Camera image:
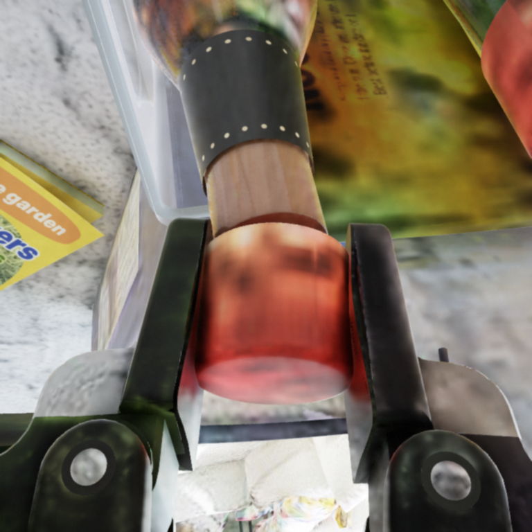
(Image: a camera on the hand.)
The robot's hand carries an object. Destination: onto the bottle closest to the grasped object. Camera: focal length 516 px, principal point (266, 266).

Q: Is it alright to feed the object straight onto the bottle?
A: No. Swing the object's back end 10° to the right, pivoting on its leading end. Shift the object 3.2 mm away from the viewer. Then slide it straight on.

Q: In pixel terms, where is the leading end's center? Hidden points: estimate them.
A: (275, 265)

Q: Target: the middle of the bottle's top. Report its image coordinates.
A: (272, 249)

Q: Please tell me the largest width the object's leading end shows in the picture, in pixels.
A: 149 px

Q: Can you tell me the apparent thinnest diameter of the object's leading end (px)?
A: 78 px

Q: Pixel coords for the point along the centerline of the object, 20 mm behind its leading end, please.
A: (272, 378)

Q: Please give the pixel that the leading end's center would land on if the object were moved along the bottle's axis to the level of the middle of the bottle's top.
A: (270, 239)

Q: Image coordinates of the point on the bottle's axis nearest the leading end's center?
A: (276, 275)

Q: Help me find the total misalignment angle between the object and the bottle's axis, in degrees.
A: 10°
